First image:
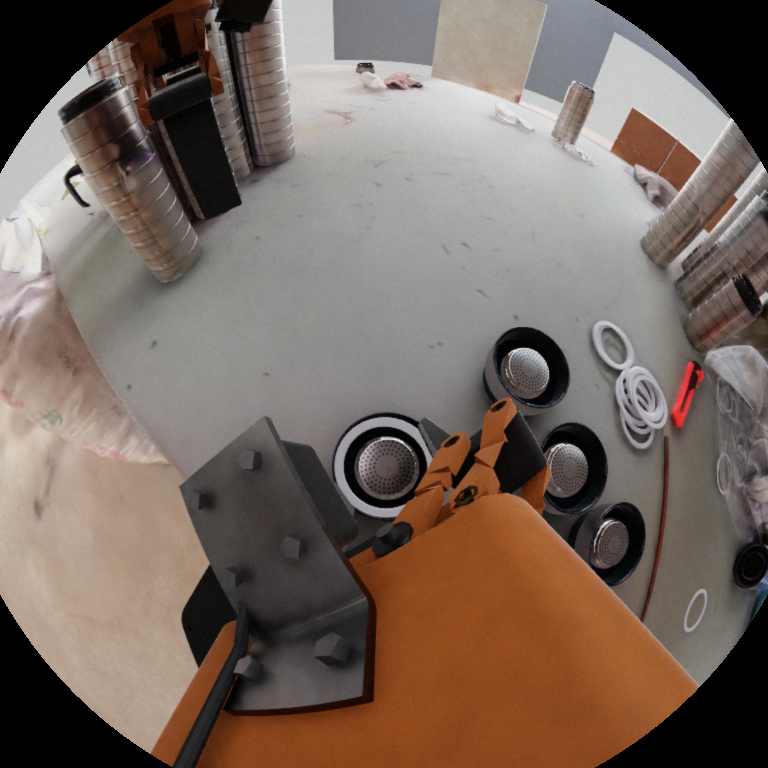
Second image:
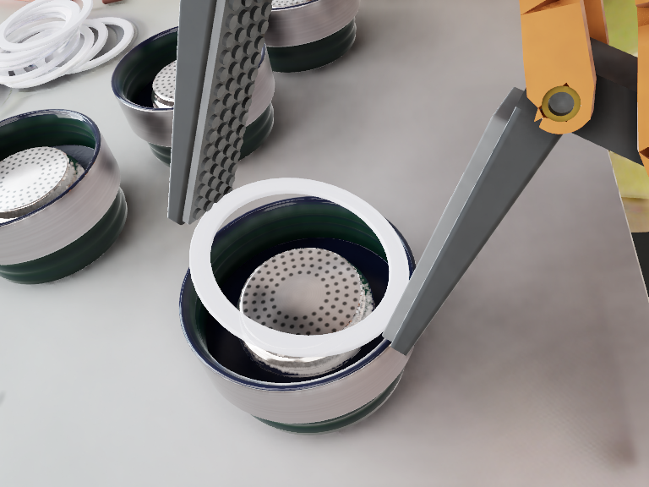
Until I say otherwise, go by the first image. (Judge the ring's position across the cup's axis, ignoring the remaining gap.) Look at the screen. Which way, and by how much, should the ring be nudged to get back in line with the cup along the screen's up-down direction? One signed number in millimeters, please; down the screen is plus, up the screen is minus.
-2.6 mm
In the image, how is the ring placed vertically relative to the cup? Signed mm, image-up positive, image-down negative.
-2.6 mm
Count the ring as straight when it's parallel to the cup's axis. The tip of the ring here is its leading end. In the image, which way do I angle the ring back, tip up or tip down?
Tip down
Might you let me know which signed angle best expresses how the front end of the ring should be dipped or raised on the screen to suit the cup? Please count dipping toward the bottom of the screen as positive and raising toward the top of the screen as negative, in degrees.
+15°
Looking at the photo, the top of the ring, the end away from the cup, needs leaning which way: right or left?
right
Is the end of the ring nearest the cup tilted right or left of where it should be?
right
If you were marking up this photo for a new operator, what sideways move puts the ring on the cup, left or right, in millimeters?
Right, 2.4 mm
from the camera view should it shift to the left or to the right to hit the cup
to the right
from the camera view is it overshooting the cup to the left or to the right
to the left
